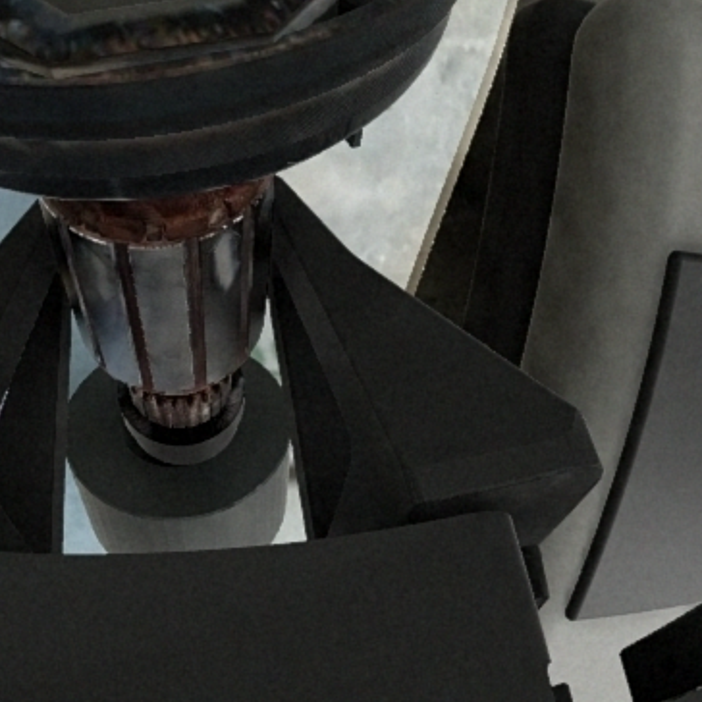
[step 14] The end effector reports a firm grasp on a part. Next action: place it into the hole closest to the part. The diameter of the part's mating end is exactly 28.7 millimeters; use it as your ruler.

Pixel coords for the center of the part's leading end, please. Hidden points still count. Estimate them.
(184, 417)

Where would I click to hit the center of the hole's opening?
(175, 420)

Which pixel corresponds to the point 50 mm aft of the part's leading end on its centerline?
(171, 312)

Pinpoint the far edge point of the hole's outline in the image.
(170, 378)

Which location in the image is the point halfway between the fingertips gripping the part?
(163, 208)

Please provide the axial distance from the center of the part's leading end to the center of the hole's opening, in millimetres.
12.4 mm

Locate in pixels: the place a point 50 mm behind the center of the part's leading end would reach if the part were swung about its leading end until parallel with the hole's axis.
(166, 270)

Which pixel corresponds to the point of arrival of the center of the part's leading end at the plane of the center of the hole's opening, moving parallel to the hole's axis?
(187, 444)

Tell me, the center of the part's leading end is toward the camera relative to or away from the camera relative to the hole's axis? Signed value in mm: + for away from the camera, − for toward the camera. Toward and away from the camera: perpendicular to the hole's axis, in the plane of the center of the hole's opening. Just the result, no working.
-8.2

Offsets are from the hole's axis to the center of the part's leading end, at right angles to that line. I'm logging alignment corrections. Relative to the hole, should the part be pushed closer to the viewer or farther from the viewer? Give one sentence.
It should be pushed farther from the viewer.

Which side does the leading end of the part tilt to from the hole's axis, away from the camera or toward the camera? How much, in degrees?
Away, 12 deg

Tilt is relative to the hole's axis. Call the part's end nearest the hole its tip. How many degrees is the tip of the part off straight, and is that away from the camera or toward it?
12°, away from the camera

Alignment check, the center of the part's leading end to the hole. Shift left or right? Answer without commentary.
Left

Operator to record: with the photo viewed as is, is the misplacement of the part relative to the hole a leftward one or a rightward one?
Rightward

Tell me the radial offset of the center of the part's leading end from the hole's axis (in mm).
8.5 mm
